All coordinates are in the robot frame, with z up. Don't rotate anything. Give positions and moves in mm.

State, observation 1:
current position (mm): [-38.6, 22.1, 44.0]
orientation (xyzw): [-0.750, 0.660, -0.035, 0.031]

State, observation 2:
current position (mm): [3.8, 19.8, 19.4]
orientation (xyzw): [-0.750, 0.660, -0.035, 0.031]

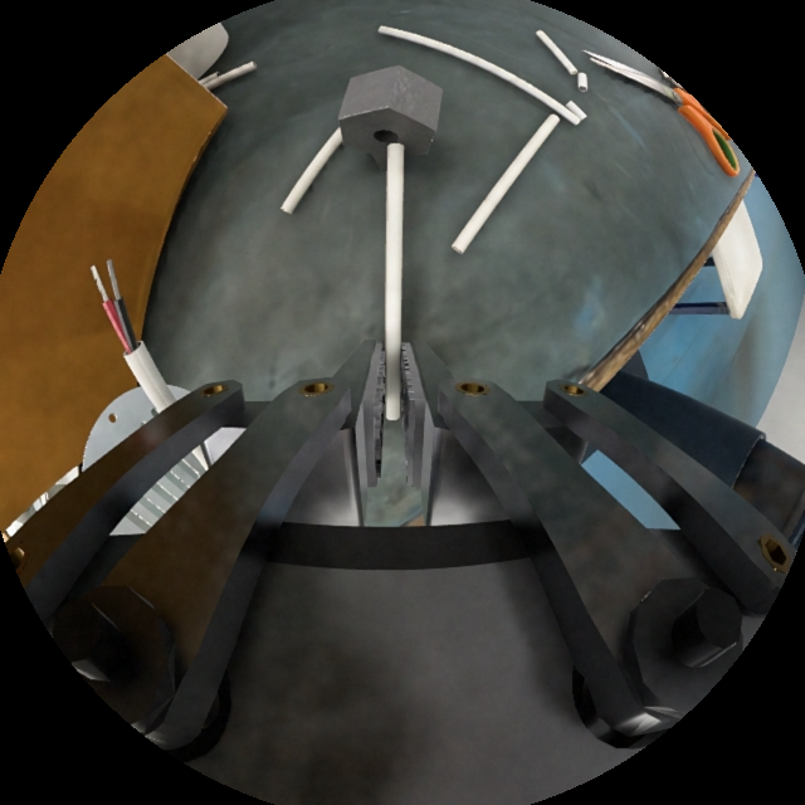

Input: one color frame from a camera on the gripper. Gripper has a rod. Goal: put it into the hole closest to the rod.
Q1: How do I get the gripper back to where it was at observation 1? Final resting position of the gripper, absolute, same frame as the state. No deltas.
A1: [-38.6, 22.1, 44.0]

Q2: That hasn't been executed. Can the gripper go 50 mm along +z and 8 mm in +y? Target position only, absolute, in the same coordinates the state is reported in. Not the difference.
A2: [3.8, 27.8, 69.4]
